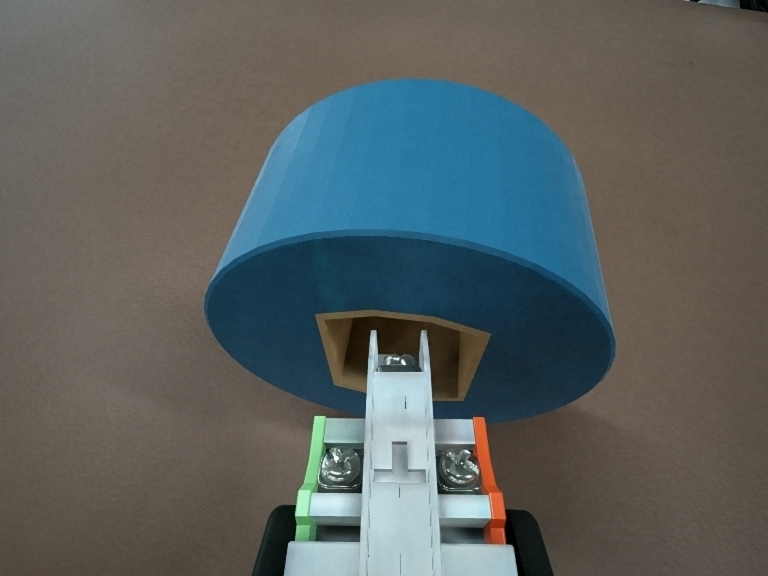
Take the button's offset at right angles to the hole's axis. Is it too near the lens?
Yes
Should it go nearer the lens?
No
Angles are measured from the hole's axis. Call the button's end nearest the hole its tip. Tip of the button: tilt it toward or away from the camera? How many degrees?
Toward, 4°
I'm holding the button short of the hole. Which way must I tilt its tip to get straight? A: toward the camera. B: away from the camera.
A
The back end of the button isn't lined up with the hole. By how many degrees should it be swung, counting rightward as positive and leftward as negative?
-6°
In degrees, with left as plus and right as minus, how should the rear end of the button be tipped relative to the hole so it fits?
+6°
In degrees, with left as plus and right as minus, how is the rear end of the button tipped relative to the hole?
-6°
